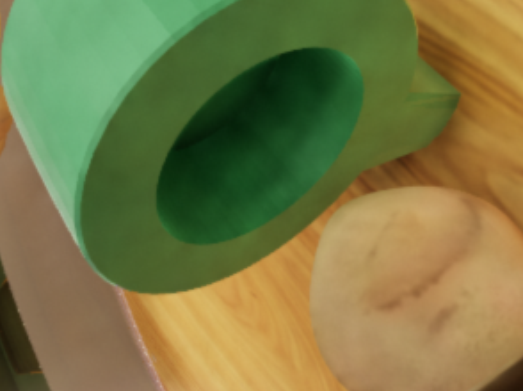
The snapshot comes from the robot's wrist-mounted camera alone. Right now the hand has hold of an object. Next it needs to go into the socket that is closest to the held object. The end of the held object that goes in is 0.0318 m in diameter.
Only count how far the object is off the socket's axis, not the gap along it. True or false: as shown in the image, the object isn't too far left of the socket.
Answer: True
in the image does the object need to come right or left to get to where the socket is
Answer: left
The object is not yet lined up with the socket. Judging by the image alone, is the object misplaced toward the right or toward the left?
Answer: Toward the right
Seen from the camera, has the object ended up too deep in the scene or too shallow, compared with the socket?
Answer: Too deep
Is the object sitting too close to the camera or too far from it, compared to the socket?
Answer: Too far
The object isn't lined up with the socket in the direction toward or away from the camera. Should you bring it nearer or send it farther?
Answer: Nearer
